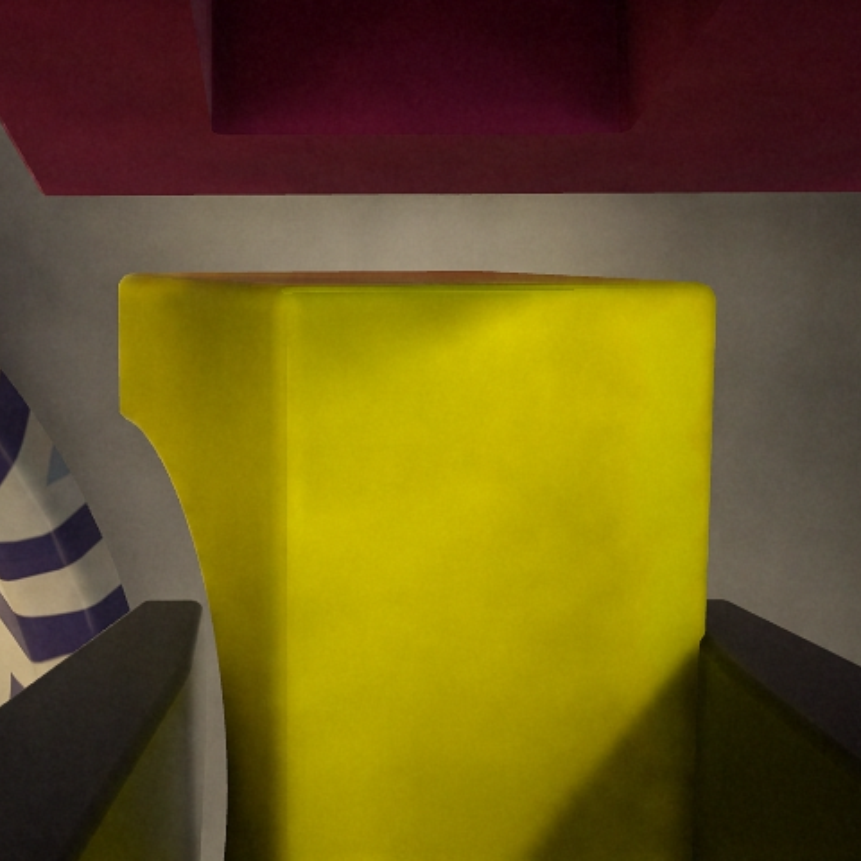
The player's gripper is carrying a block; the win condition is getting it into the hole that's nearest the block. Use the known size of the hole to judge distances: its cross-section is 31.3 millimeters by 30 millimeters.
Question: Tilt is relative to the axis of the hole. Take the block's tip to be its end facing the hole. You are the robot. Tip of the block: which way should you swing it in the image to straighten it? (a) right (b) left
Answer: b

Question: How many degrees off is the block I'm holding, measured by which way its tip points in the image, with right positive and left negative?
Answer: 2.0°

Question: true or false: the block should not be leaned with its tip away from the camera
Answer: false

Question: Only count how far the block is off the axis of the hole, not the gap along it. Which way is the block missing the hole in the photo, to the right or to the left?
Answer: It's missing it to the left.

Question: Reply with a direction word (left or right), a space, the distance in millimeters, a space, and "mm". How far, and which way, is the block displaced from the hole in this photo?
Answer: left 2.8 mm
